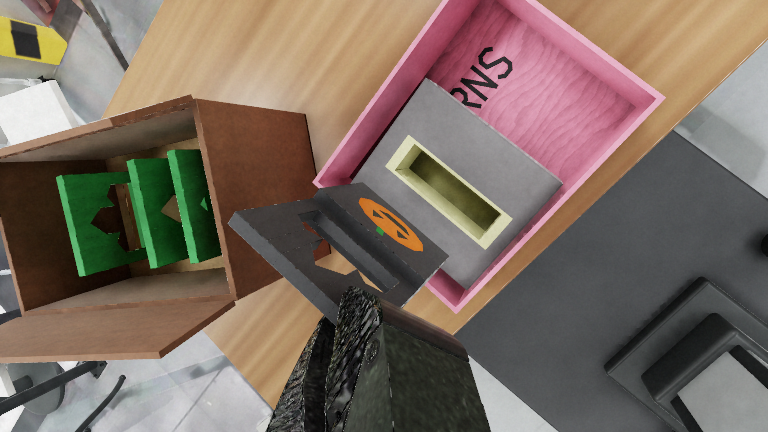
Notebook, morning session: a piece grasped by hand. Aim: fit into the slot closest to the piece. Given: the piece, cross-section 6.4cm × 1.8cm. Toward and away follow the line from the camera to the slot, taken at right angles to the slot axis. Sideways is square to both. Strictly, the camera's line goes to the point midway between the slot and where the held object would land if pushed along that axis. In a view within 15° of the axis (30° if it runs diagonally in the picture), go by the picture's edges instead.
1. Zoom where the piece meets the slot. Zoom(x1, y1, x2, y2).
zoom(190, 0, 540, 350)
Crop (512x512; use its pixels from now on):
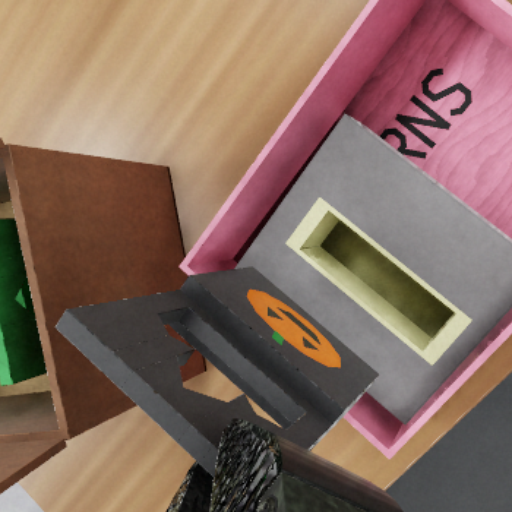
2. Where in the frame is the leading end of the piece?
(300,336)
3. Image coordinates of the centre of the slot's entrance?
(375,280)
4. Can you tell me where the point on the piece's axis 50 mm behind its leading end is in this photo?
(250,360)
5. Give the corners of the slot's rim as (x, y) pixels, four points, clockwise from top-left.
(328,210), (456,313), (423,351), (299,249)
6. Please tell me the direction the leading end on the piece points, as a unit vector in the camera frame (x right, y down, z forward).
[0.34, -0.12, 0.93]
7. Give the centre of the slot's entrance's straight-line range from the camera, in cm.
27.3 cm
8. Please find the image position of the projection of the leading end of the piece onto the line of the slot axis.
(360,287)
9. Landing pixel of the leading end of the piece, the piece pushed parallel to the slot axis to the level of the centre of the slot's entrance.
(321,325)
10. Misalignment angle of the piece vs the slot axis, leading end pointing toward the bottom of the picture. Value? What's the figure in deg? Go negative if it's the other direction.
1
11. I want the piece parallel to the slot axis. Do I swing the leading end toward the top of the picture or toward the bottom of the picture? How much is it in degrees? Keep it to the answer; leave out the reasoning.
Up, 1°
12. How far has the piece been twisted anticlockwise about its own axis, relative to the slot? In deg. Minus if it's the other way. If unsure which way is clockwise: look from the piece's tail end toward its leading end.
0
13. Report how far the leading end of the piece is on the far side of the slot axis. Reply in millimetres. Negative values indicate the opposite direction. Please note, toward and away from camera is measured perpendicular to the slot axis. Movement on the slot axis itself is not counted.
29.5
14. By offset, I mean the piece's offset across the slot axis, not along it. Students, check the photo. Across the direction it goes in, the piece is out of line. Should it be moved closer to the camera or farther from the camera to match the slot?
Closer
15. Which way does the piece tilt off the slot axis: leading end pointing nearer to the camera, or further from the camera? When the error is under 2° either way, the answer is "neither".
neither
